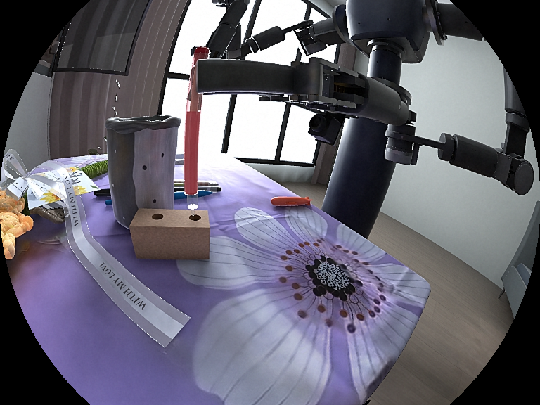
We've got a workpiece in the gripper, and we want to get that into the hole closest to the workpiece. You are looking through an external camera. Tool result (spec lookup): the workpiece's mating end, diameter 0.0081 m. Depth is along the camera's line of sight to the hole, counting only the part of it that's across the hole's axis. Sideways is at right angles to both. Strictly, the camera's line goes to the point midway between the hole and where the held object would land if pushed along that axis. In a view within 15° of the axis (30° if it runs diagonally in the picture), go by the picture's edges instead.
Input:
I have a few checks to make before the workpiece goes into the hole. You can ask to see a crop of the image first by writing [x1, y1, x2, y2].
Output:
[140, 150, 240, 250]
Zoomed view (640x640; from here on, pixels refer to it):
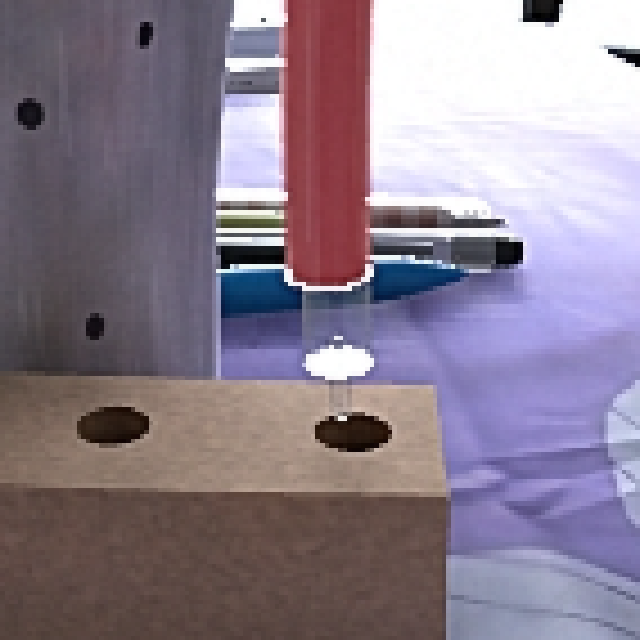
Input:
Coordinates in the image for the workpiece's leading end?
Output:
[341, 417]
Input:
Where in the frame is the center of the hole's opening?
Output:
[353, 431]
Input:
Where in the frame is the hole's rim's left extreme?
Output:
[313, 431]
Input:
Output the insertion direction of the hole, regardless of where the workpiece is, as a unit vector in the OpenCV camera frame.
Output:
[-0.19, 0.91, 0.38]
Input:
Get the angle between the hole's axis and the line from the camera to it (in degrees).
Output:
61°
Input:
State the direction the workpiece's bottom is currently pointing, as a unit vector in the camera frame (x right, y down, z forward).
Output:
[-0.14, 0.90, 0.41]
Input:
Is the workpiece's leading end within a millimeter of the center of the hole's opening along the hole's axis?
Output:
yes
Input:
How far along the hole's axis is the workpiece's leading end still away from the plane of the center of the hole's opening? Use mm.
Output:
0.1 mm
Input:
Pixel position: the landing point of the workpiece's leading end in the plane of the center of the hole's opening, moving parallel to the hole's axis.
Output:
[341, 418]
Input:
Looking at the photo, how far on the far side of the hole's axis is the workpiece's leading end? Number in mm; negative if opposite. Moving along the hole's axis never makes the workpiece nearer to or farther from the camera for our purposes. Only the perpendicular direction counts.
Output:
3.3
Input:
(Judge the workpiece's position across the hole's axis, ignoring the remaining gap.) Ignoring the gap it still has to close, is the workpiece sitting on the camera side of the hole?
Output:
No
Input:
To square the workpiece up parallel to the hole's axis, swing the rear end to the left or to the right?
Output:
right
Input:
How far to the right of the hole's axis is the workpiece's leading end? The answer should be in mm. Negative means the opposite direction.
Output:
-1.4
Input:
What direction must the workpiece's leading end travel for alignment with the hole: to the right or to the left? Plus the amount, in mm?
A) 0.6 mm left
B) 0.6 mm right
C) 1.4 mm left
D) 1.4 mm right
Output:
D
